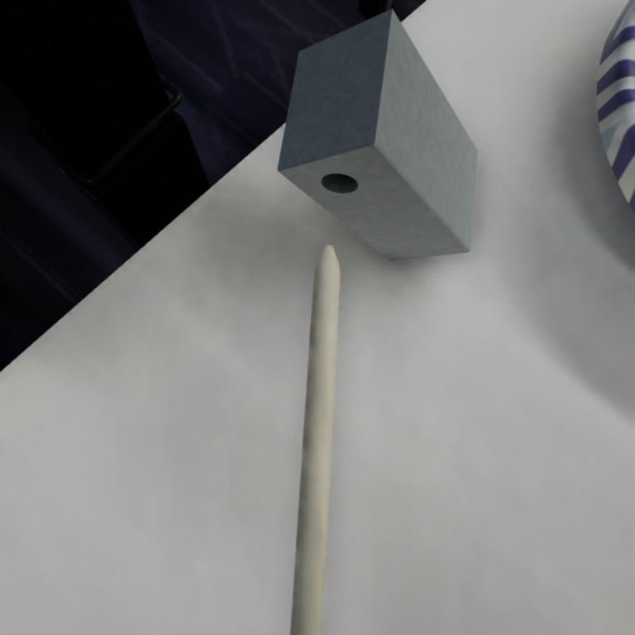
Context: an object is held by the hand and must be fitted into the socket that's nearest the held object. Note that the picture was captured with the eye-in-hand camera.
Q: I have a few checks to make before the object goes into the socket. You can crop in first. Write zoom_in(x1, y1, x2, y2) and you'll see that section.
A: zoom_in(140, 70, 420, 350)
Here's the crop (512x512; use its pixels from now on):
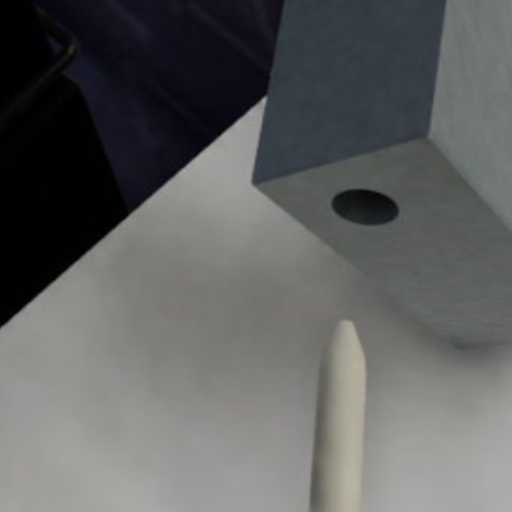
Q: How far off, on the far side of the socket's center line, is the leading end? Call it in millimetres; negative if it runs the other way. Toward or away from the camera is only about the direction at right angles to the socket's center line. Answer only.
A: -1.9
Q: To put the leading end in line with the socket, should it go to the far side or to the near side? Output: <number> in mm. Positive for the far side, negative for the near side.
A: 1.9
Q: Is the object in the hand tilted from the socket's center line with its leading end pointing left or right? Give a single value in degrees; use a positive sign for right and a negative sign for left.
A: -5
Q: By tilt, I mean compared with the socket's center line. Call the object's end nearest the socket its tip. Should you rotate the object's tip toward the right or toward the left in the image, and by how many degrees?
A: Toward the right, 5°
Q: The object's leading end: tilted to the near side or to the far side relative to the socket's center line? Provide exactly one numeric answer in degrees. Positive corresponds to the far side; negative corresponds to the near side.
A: 0
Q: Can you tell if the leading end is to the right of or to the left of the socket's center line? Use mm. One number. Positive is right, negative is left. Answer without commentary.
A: -0.4
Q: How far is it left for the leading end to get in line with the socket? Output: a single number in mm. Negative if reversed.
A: -0.4
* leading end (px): (344, 323)
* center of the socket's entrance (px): (365, 207)
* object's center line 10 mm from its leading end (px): (340, 404)
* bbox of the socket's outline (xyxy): [331, 189, 398, 225]
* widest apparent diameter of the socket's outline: 68 px
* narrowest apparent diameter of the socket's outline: 35 px
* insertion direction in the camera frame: [0.14, -0.96, 0.25]
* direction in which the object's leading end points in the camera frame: [0.06, -0.97, 0.24]
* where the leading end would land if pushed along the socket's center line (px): (363, 199)
